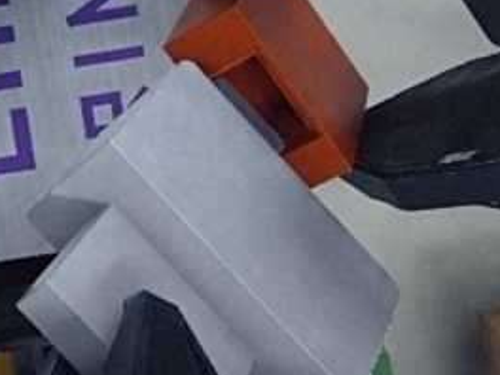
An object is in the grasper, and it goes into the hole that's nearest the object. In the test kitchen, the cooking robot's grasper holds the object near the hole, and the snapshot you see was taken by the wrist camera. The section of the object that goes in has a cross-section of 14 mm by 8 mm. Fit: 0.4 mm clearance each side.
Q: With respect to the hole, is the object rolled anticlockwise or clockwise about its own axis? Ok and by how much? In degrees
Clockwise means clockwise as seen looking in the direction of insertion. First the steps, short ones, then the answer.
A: Across its leading end, its midline runs from [213, 86] to [269, 147]
Matched to the hole, that would run from [218, 82] to [264, 150]
So it's rolled about 11° anticlockwise
=> Anticlockwise, 11°
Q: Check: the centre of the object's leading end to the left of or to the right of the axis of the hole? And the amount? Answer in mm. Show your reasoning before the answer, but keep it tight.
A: Leading end at [241, 116], hole at [257, 107]
Gap along the axis ≈ 3.9 mm
Pushed straight in, it lands at [246, 104]
Its miss has a component of 11.8 px to the left
Scale that way ≈ 6.56 px/mm
Offset = 11.8 / 6.56 = 1.8 mm
=> Left, 1.8 mm
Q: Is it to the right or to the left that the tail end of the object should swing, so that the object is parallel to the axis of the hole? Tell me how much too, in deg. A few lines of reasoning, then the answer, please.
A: Leading end at [241, 116]
50 mm back along its center line: [106, 295]
If it were straight, that would be at [158, 325]
The difference has a component of 59.2 px to the left
At about 8.63 px/mm, that's 59.2 / 8.63 = 6.9 mm
Its tail end leans asin(6.9 / 50) = 8° that way, so its leading end points to the right
=> Right, 8°
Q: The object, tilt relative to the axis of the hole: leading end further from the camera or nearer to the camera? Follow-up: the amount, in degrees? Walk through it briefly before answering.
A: If it were straight, the object would be seen about 31° from end-on
It's seen about 31° from end-on
Its tail end leans 31 - 31 = 0°
=> 0°
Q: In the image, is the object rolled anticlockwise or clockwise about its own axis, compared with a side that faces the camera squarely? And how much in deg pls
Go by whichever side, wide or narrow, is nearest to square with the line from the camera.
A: Clockwise, 12°
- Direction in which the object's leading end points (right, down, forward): [0.35, -0.38, 0.85]
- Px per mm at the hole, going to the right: 6.6
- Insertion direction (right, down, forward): [0.23, -0.45, 0.86]
